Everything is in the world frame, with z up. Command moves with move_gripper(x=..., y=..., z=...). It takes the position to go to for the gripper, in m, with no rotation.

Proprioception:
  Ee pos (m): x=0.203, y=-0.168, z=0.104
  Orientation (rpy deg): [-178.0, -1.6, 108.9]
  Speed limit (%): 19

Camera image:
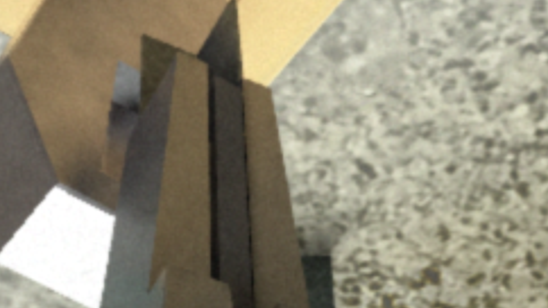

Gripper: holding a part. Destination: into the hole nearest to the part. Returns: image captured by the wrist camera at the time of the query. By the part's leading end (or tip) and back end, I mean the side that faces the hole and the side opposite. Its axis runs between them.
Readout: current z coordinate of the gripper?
0.104
